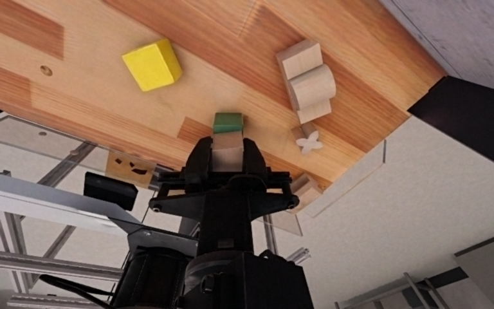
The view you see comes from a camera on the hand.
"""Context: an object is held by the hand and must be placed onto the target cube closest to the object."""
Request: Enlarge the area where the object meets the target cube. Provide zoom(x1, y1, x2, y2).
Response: zoom(180, 90, 280, 190)
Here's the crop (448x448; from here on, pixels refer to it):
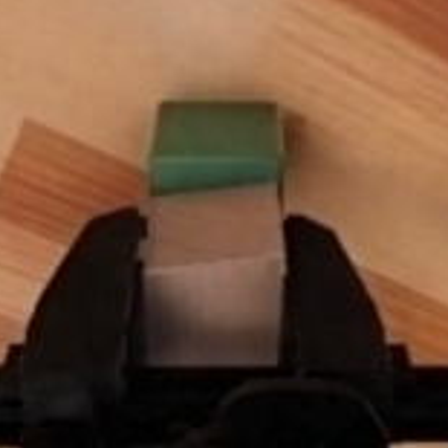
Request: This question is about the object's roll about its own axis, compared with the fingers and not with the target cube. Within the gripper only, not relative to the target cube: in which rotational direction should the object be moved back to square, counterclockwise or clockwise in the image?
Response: Clockwise
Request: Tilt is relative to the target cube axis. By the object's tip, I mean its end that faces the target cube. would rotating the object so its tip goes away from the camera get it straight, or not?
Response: no
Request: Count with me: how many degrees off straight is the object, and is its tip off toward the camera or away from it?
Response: 2 degrees, away from the camera.
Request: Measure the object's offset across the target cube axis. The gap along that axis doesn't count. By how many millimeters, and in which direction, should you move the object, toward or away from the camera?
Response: 6 mm toward the camera
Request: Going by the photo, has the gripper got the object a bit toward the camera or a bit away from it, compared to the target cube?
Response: A bit away from the camera, 6 mm.
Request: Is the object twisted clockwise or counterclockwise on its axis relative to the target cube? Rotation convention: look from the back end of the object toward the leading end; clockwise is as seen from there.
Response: Counterclockwise
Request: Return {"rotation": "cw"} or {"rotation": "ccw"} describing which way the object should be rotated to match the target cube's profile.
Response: {"rotation": "cw"}
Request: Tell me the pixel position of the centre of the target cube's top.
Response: (217, 215)
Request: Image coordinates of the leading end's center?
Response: (216, 246)
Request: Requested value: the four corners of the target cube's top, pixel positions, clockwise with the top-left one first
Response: (146, 156), (284, 156), (281, 269), (155, 270)
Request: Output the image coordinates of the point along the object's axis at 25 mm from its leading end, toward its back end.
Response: (216, 313)
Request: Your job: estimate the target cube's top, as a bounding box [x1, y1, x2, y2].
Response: [146, 156, 284, 270]
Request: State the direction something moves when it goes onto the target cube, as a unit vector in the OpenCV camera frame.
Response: [-0.06, -0.61, 0.79]
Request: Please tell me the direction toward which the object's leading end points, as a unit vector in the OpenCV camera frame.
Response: [-0.08, -0.57, 0.82]
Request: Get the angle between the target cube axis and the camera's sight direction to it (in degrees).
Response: 32°
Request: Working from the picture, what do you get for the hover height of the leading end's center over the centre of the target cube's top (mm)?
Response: 3 mm
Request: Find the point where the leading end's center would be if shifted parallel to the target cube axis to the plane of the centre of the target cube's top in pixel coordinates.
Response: (217, 239)
